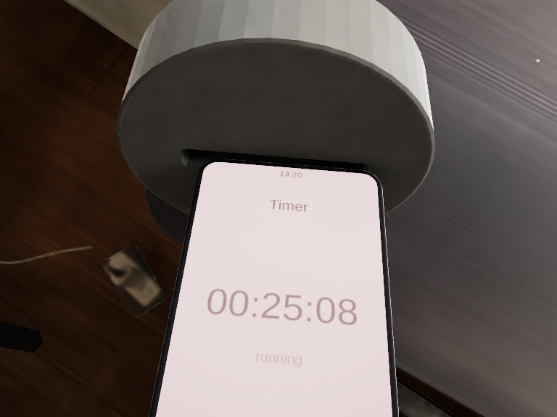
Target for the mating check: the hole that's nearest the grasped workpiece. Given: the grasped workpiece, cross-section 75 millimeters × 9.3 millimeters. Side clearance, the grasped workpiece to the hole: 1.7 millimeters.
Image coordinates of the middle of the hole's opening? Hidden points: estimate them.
[274, 165]
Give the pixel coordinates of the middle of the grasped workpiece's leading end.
[290, 169]
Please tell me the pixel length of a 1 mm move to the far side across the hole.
1.4
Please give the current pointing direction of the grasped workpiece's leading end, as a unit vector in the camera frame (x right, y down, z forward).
[0.06, -0.83, 0.55]
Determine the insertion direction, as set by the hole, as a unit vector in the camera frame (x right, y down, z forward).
[0.06, -0.86, 0.51]
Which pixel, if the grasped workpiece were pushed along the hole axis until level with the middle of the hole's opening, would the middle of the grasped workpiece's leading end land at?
[290, 166]
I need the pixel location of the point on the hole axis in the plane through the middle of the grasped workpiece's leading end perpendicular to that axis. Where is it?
[274, 168]
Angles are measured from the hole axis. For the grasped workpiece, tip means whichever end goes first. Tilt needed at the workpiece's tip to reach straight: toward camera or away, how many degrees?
Toward, 2.9°
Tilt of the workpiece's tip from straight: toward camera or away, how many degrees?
Away, 2.9°
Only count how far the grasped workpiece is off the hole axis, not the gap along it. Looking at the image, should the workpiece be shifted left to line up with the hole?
Yes
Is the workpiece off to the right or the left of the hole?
It's off to the right.
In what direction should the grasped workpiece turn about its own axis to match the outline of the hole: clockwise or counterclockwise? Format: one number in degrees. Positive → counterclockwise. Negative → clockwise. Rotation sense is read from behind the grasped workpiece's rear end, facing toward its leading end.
-0.7
